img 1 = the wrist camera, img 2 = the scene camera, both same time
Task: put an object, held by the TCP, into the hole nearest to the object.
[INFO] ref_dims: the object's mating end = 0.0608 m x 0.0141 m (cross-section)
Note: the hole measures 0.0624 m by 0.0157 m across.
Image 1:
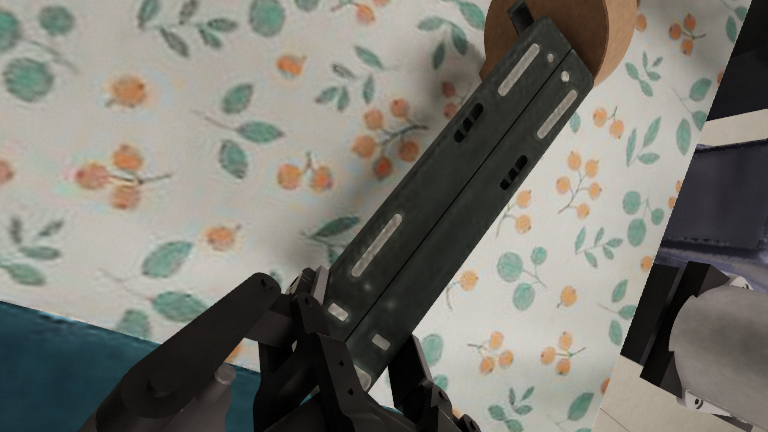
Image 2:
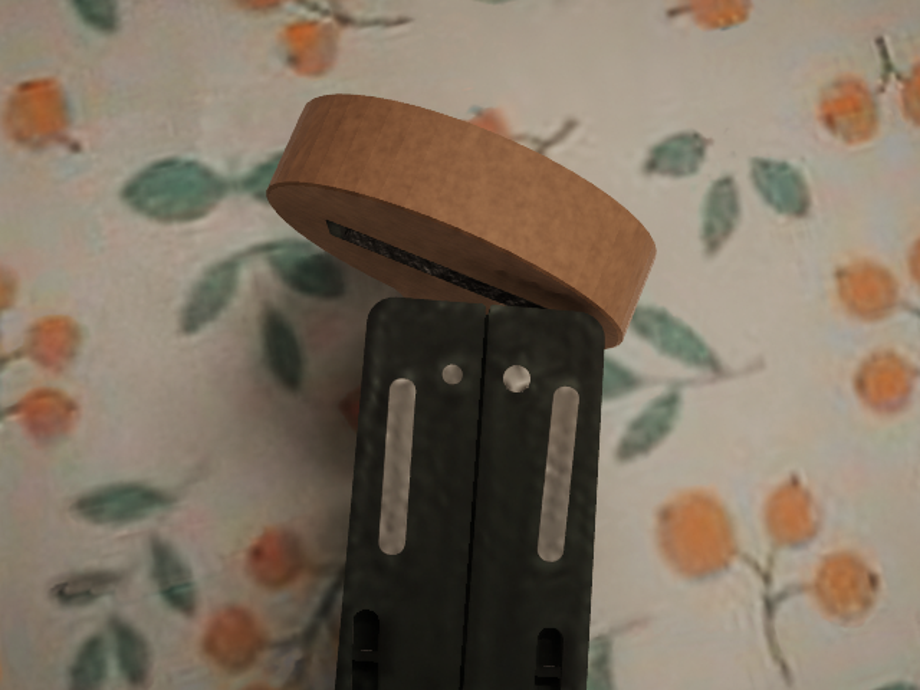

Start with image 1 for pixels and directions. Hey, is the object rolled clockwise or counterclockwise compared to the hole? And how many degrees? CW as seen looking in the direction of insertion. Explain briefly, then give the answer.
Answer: Across its leading end, its midline runs from (539, 21) to (585, 82)
Matched to the hole, that would run from (538, 21) to (586, 82)
So it's rolled about 1° clockwise
Final answer: clockwise, 1°
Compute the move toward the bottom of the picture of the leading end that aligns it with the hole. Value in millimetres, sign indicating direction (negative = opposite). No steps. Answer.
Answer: -14.9
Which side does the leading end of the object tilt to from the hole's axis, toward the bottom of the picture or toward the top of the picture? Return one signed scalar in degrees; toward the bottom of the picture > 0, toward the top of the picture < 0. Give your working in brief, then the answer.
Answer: Leading end at (563, 52)
50 mm back along its center line: (523, 104)
If it were straight, that would be at (509, 85)
The difference has a component of 23.6 px toward the bottom of the picture
At about 1.52 px/mm, that's 23.6 / 1.52 = 15.5 mm
Its rear end leans asin(15.5 / 50) = 18° that way, so its leading end points toward the top of the picture
Final answer: -18
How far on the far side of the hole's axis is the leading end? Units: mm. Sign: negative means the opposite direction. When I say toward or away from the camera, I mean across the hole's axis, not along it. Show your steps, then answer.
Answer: Image 1: leading end at (563, 52), hole at (533, 46)
Image 2: leading end at (486, 309), hole at (442, 273)
Let g be the gap along the axis, d the offset away from image 1's camera, and s the offset downward in image 1
s ≈ 14.9 mm
In image 1 it looks -14.5 mm out along the axis: 0.68 g + 0.74 d - 0.03 s = -14.5
In image 2 it looks 4.4 mm out along the axis: 0.98 g + 0.2 d - 0.01 s = 4.4
Solving: g = 10.5 mm, d = -28.6 mm
Final answer: -28.6
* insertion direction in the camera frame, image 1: [0.83, -0.53, 0.17]
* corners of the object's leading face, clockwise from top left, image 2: (379, 295), (595, 312), (588, 323), (380, 307)
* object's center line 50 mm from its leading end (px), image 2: (472, 502)
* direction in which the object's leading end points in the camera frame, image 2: [0.07, -0.98, 0.19]
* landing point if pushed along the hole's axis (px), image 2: (501, 273)
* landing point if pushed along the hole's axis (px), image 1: (573, 46)
